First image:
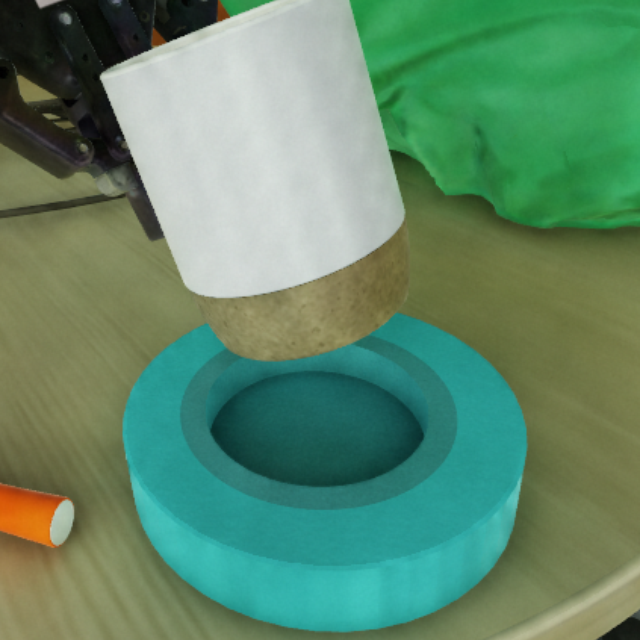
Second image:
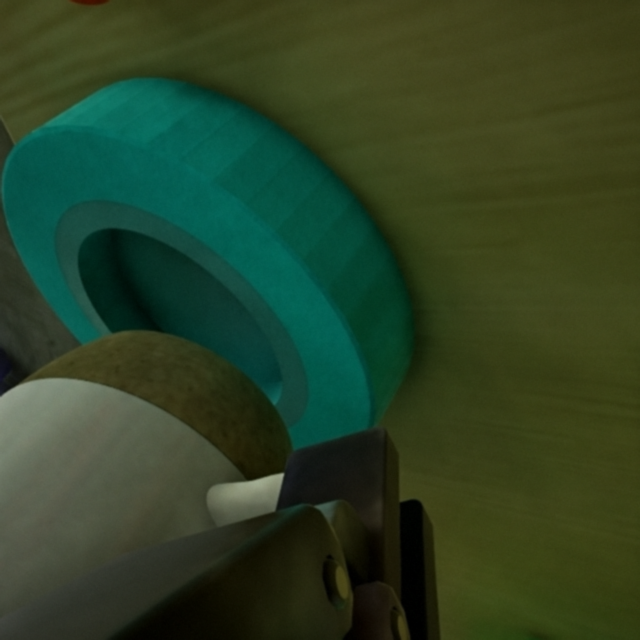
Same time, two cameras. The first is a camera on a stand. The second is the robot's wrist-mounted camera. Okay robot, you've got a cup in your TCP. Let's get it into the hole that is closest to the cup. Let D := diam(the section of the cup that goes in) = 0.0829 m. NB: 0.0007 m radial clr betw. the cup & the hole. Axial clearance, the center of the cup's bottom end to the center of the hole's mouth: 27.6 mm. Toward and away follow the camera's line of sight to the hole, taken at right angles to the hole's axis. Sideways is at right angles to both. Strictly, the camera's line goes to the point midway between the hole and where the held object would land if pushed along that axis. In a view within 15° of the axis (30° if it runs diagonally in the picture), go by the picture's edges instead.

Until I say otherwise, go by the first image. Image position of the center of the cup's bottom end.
(313, 311)
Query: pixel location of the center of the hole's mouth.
(313, 404)
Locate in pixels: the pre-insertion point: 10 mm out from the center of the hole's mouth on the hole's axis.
(313, 384)
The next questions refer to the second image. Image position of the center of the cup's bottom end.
(182, 428)
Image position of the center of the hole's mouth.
(176, 331)
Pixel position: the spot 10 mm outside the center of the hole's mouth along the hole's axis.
(158, 351)
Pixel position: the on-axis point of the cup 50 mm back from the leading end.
(84, 566)
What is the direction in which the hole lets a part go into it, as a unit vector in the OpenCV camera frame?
[0.48, -0.65, 0.58]
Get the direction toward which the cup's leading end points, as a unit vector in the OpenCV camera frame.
[0.30, -0.53, 0.79]
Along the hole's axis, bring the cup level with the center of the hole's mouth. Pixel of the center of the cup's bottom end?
(232, 365)
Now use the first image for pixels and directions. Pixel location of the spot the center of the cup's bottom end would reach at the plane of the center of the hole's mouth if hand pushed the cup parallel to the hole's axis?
(314, 367)
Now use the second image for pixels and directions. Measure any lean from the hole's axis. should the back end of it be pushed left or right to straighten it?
left
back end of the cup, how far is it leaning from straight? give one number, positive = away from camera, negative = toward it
-17°
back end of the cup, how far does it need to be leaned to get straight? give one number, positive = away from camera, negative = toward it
+17°
